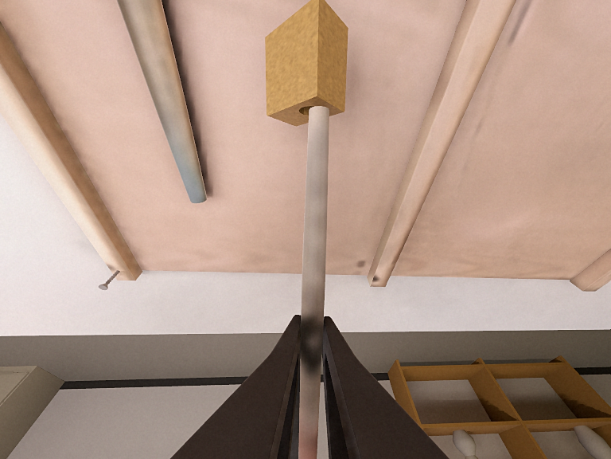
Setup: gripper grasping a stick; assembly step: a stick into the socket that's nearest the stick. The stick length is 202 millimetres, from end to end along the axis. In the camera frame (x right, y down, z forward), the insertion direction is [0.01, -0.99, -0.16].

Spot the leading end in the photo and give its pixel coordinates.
[319, 110]

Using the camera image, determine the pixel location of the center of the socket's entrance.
[310, 110]

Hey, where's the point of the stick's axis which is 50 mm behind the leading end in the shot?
[315, 235]

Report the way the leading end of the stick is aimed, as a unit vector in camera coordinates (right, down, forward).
[0.02, -0.98, -0.18]

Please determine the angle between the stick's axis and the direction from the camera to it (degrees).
70 degrees

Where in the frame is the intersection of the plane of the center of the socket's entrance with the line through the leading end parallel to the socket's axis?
[319, 102]

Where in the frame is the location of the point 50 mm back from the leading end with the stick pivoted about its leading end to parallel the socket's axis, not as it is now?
[316, 235]

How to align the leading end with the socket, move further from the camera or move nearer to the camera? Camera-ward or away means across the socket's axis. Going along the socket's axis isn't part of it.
Further

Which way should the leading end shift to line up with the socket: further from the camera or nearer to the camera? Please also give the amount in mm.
Further, 9 mm

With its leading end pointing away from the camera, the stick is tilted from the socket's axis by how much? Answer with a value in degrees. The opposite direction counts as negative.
-1

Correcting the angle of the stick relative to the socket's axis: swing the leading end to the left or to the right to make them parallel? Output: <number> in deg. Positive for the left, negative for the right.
1
